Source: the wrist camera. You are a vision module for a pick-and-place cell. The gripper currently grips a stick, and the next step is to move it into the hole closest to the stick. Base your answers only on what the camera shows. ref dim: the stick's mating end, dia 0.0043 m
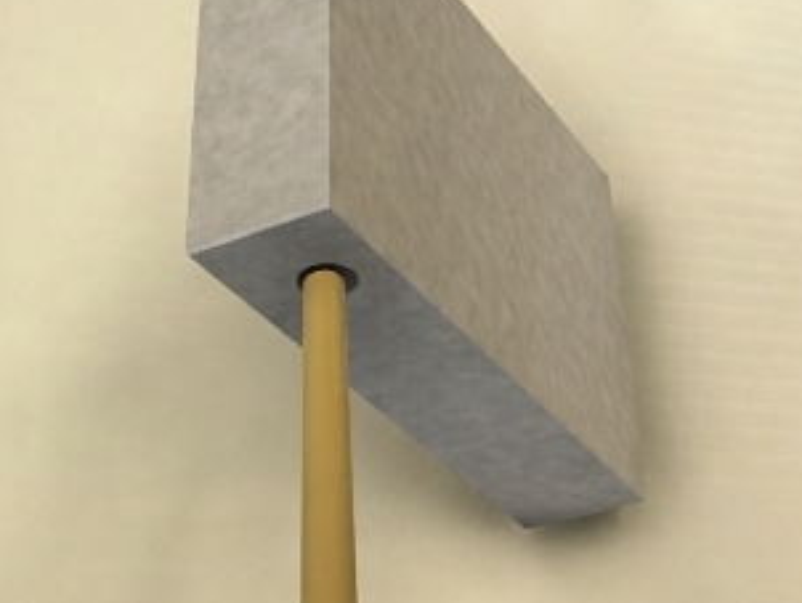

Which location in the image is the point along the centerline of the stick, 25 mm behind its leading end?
(327, 508)

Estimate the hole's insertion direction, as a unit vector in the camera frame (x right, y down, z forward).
[0.01, -0.81, 0.59]

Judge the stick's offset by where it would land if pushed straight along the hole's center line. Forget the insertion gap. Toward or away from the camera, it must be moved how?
Away from the camera

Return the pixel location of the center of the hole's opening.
(327, 280)

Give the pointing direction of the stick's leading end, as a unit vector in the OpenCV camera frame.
[0.00, -0.68, 0.73]

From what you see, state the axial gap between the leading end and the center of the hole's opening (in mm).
3.0 mm

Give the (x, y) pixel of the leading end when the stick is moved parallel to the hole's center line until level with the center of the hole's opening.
(324, 255)

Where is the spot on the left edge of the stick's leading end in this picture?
(303, 282)

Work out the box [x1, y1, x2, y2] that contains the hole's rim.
[296, 263, 359, 297]

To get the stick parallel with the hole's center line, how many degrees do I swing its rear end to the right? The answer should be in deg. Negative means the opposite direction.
-1

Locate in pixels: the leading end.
(324, 282)

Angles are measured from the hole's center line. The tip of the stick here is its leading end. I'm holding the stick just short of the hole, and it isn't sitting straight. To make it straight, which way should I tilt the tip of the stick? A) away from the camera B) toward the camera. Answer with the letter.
B

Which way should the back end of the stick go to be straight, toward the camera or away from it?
Away from the camera, by 11°.
